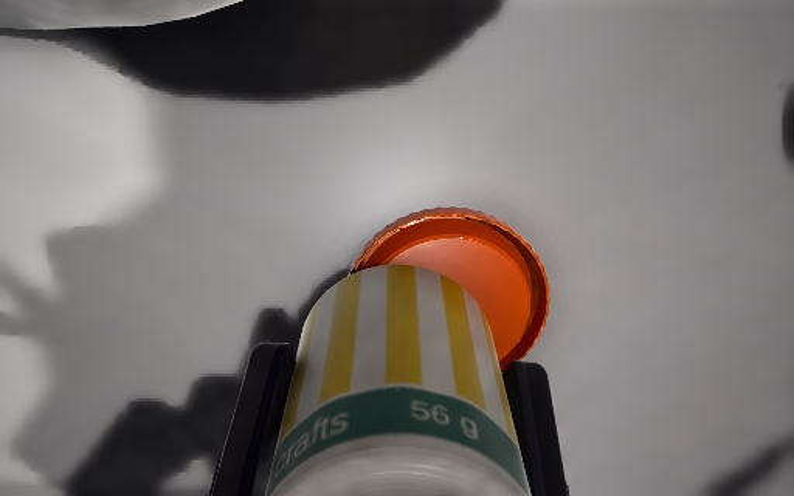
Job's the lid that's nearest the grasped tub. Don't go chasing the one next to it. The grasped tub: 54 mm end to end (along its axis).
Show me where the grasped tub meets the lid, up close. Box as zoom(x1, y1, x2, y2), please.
zoom(180, 86, 590, 496)
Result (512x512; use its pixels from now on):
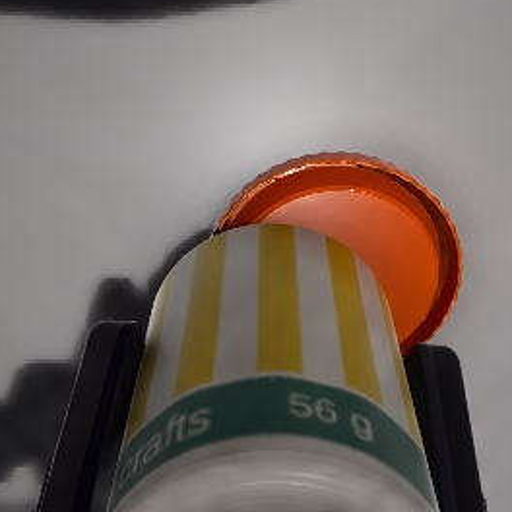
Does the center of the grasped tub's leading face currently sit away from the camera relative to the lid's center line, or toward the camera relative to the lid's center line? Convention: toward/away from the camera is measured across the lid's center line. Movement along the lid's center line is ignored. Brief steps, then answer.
Leading end at (271,337), lid at (334,284)
Gap along the axis ≈ 7.2 mm
Pushed straight on, it lands at (270,315)
Its miss has a component of 23.6 px away from the camera
Scale that way ≈ 4.21 px/mm
Offset = 23.6 / 4.21 = 5.6 mm
=> Away
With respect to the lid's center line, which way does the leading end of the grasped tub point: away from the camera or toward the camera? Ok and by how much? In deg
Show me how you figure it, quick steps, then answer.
If it were straight, the grasped tub would be seen about 37° from end-on
It's seen about 30° from end-on
Its rear end leans 37 - 30 = 7° toward the camera, so its leading end points away from the camera
=> Away, 7°
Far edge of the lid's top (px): (341,368)
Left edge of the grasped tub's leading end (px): (151,350)
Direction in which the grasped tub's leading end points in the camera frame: [0.00, -0.29, 0.96]
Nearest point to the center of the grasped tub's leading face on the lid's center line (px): (338,304)
